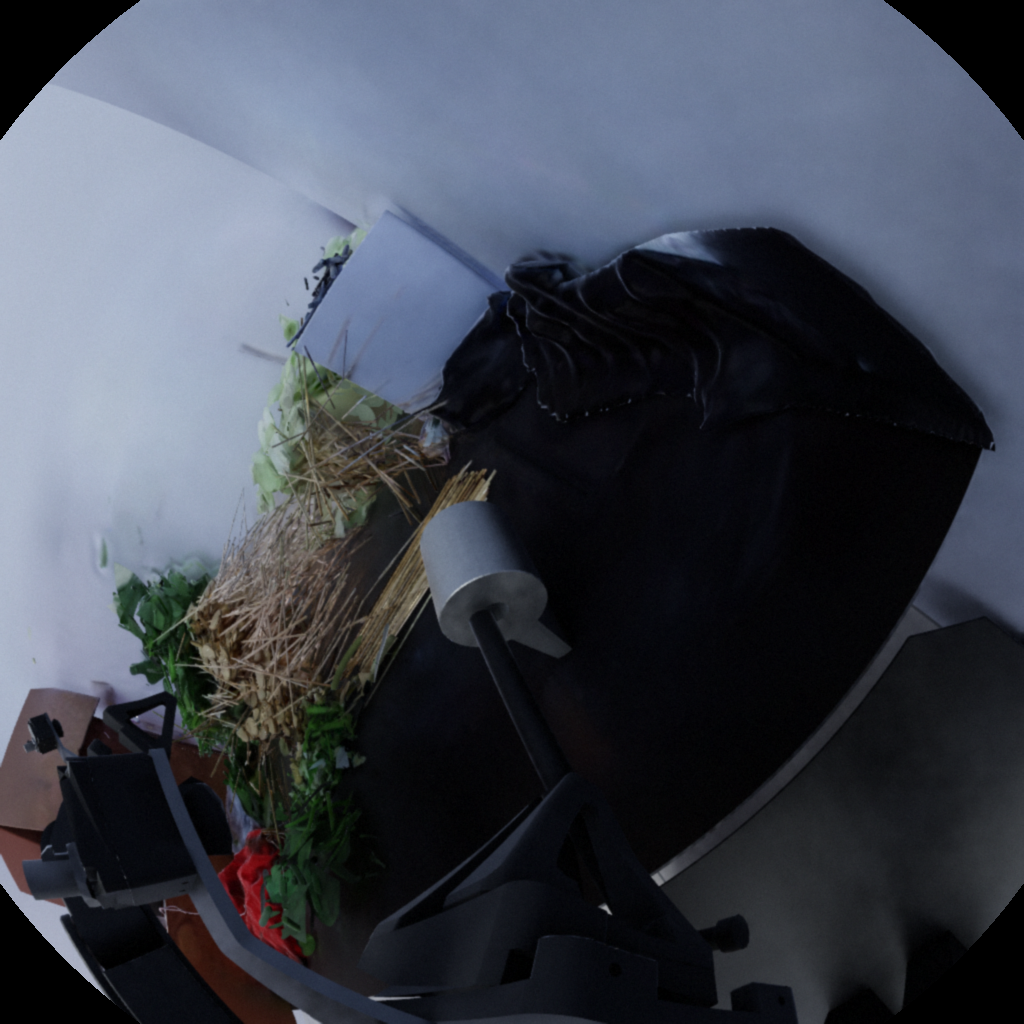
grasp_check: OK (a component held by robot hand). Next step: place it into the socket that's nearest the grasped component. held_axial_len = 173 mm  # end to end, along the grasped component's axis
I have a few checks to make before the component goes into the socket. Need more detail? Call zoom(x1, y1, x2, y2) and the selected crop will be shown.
zoom(410, 550, 570, 710)
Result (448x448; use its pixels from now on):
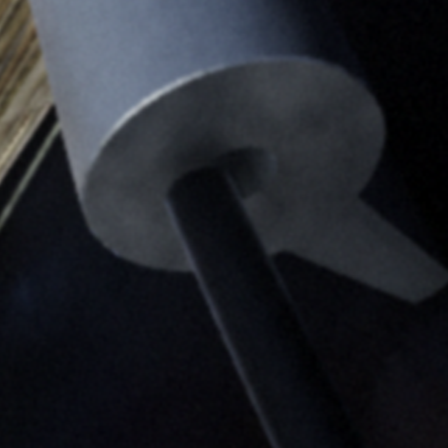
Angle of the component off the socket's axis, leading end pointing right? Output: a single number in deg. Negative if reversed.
-4
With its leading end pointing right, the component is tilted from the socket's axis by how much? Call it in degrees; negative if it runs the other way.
-4
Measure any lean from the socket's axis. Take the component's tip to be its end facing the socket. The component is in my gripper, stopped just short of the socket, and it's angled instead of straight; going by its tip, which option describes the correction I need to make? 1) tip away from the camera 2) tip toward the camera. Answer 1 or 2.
2
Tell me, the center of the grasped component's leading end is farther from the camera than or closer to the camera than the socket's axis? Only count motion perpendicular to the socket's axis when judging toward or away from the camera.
closer
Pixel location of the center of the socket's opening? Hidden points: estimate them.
(238, 174)
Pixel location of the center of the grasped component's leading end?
(198, 193)
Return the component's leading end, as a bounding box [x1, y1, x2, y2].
[164, 167, 232, 218]
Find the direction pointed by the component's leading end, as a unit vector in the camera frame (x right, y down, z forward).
[-0.36, -0.52, 0.77]
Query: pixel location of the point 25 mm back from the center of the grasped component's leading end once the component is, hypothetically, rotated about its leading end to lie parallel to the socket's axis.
(241, 309)
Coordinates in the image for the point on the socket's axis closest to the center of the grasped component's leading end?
(247, 198)
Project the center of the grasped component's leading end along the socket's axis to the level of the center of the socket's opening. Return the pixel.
(190, 169)
